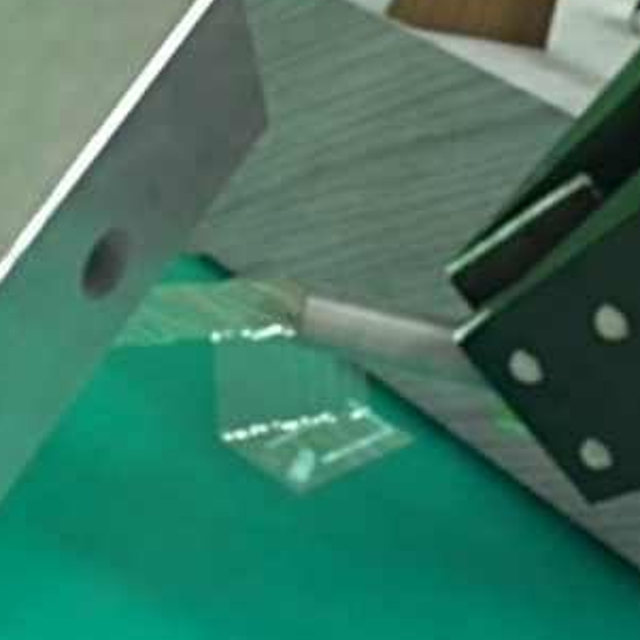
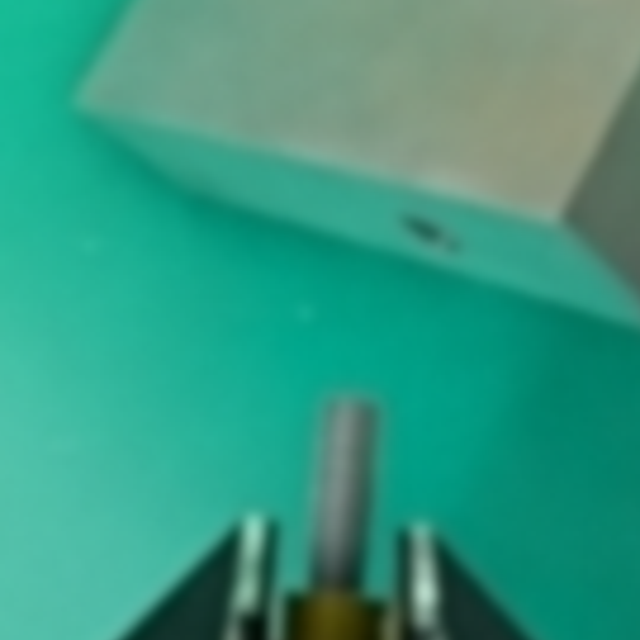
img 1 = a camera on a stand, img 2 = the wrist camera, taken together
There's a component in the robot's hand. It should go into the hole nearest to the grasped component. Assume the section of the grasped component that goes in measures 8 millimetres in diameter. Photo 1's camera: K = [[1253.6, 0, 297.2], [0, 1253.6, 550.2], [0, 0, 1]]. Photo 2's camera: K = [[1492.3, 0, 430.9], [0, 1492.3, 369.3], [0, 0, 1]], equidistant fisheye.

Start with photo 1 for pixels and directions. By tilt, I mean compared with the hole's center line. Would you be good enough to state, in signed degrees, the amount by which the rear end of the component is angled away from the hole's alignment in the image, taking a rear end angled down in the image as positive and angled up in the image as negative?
-13°
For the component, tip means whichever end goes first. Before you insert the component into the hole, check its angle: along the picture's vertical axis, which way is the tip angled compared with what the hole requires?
Down
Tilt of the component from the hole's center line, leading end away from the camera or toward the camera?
toward
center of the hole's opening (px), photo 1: (107, 264)
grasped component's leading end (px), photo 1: (300, 313)
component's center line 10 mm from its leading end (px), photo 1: (379, 333)
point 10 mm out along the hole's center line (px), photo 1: (170, 296)
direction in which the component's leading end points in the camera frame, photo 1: [-0.97, -0.23, -0.03]
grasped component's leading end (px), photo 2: (353, 401)
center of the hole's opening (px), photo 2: (429, 233)
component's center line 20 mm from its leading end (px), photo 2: (339, 547)
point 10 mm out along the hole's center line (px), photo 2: (396, 294)
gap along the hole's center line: 27 mm
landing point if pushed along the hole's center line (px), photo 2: (445, 232)
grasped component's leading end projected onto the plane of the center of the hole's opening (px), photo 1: (125, 224)
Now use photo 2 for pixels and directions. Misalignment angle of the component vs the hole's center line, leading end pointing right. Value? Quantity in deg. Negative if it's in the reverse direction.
-23
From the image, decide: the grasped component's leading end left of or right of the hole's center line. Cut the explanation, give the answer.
right
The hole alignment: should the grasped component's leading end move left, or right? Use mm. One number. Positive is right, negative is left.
-2
